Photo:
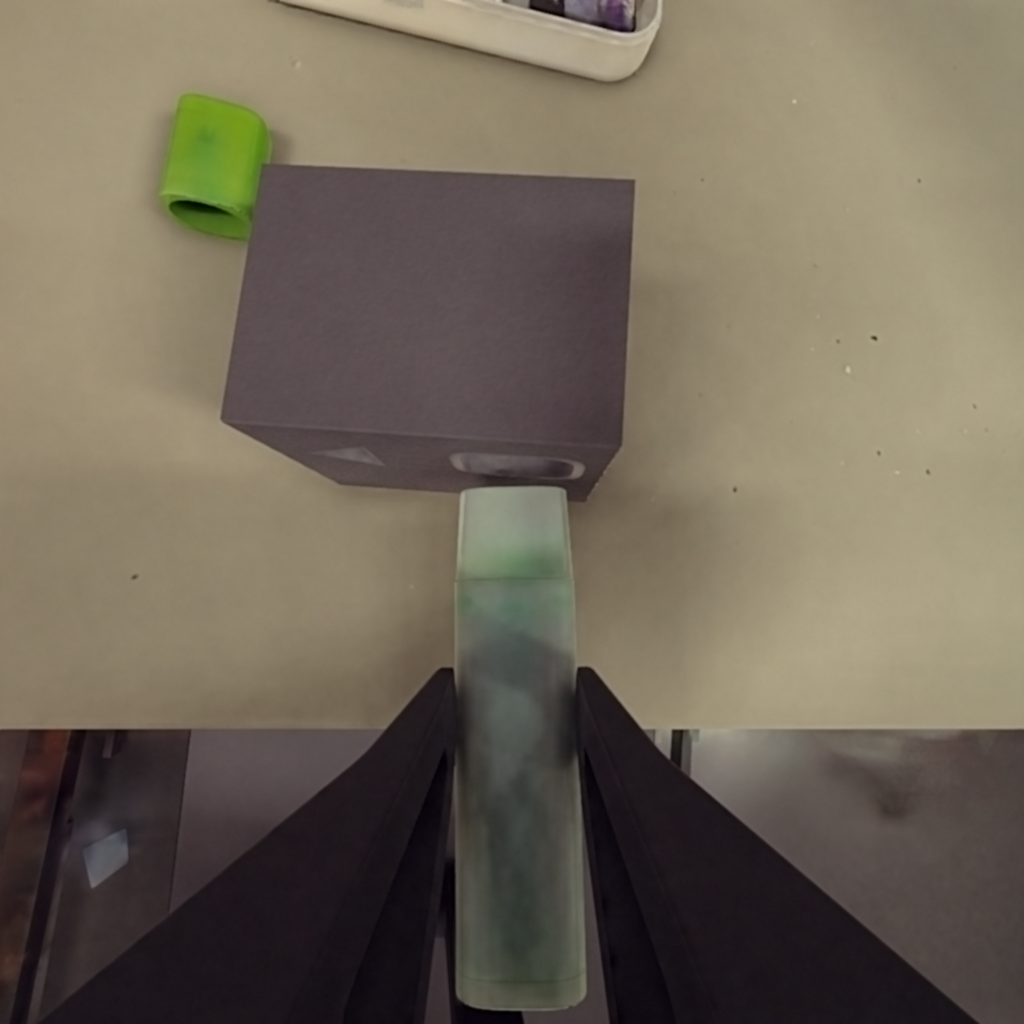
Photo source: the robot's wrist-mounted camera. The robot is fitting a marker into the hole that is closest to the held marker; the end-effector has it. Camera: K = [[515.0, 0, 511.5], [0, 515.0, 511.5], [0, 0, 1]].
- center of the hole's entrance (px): (517, 467)
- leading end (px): (513, 495)
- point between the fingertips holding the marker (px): (515, 690)
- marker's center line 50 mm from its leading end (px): (517, 720)
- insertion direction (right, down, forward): [0.08, -0.99, 0.14]
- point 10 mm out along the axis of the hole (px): (513, 507)
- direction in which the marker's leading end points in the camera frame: [-0.02, -0.98, 0.20]
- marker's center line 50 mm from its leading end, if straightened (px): (495, 716)
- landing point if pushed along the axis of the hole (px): (515, 464)
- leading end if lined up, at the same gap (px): (514, 496)
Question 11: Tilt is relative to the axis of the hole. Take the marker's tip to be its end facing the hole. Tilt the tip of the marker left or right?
Right
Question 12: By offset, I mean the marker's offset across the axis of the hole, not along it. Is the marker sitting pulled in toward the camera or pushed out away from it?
Pulled in toward the camera, 2.2 mm.
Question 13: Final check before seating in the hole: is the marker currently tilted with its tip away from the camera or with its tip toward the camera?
It is tilted with its tip 4° away from the camera.
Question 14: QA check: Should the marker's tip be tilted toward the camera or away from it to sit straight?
The tip should be tilted 4° toward the camera.
